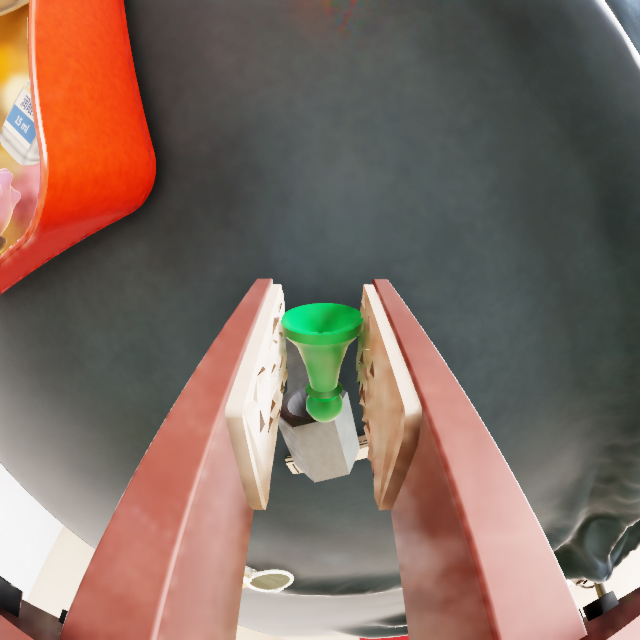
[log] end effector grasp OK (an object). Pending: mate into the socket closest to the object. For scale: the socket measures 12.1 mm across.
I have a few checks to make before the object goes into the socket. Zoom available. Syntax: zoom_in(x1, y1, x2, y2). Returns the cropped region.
zoom_in(220, 290, 430, 500)
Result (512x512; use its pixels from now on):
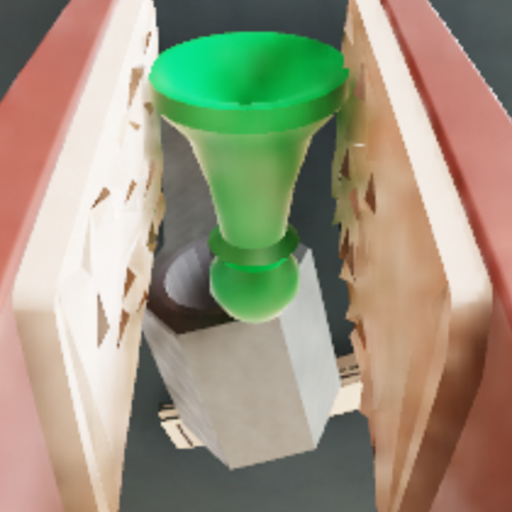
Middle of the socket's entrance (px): [218, 271]
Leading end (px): [255, 310]
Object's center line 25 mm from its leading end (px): [248, 80]
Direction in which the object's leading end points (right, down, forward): [0.03, 0.92, 0.39]
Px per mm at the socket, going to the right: 9.2
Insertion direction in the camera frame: [0.22, 0.89, 0.40]
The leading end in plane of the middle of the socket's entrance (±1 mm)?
Yes
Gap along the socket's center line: 0.1 mm
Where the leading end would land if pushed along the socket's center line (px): [255, 310]
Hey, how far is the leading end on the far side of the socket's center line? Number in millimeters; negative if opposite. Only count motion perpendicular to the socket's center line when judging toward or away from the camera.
-8.1
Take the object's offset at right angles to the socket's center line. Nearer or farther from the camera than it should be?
nearer
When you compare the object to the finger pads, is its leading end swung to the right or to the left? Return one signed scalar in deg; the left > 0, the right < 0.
-2
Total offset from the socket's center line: 8.5 mm
